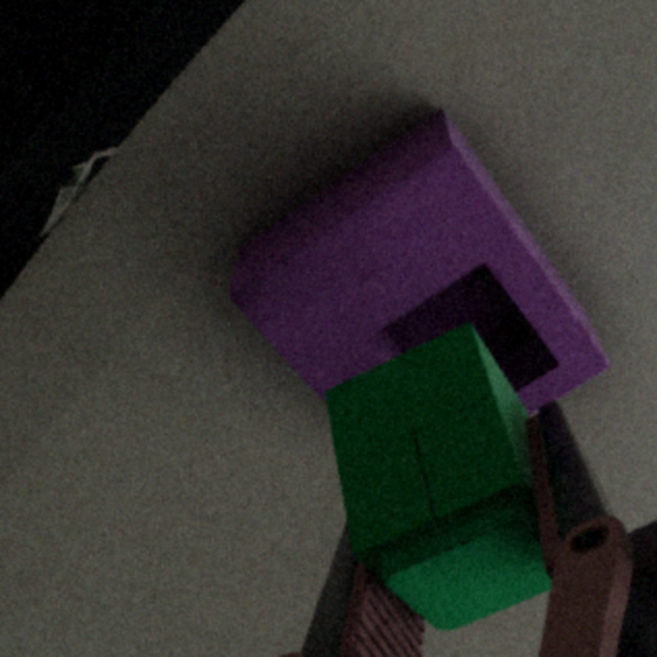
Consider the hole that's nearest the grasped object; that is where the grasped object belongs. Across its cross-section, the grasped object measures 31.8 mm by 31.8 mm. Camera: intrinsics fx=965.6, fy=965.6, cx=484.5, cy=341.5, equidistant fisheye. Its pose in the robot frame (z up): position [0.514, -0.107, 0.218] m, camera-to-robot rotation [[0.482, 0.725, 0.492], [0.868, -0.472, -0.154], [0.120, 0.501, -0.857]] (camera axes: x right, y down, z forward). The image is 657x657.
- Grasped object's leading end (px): x=429, y=401
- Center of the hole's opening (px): x=463, y=353
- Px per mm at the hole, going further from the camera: 3.7
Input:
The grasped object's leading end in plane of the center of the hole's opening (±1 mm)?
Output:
No
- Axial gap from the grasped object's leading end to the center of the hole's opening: 29.8 mm
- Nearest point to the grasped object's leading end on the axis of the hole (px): x=478, y=426
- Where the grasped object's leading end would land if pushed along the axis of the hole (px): x=420, y=329
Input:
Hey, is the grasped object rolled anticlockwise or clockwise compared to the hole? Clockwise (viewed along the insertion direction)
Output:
Clockwise
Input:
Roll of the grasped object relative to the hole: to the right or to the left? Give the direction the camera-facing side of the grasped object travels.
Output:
Right
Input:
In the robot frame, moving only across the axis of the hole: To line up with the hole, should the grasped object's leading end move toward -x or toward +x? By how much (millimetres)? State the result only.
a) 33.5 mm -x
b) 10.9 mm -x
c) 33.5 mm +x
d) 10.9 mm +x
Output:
d
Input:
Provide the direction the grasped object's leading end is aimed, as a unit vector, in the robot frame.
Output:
[-0.28, 0.02, -0.96]
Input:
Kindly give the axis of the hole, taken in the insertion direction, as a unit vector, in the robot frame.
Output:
[0.00, 0.00, -1.00]
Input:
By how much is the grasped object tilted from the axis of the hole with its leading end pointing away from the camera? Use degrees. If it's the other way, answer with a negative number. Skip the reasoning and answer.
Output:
-15.2
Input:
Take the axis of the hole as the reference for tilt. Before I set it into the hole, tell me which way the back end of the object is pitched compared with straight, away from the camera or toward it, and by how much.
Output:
Away from the camera by 15.2°
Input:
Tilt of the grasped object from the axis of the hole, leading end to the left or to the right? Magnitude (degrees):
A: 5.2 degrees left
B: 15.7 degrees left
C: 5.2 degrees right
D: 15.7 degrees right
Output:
A
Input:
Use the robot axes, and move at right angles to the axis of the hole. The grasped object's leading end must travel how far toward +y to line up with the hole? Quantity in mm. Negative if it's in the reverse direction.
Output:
+5.2
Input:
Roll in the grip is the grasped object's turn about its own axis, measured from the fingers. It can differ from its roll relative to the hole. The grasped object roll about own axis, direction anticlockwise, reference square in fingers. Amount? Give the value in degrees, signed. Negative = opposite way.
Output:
-1.3
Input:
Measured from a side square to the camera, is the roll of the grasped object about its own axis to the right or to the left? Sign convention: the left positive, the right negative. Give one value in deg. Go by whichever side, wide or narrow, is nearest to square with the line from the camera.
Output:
+15.2
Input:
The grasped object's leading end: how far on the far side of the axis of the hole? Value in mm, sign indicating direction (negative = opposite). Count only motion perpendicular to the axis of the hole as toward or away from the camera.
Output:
-8.1
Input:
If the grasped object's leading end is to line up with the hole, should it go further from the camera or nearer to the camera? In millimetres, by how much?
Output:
8.1 mm further
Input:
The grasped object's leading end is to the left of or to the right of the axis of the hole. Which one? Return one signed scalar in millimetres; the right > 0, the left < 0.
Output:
-9.0
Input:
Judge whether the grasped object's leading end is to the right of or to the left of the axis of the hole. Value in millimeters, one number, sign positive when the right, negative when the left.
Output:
-9.0
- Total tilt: 16.0 degrees
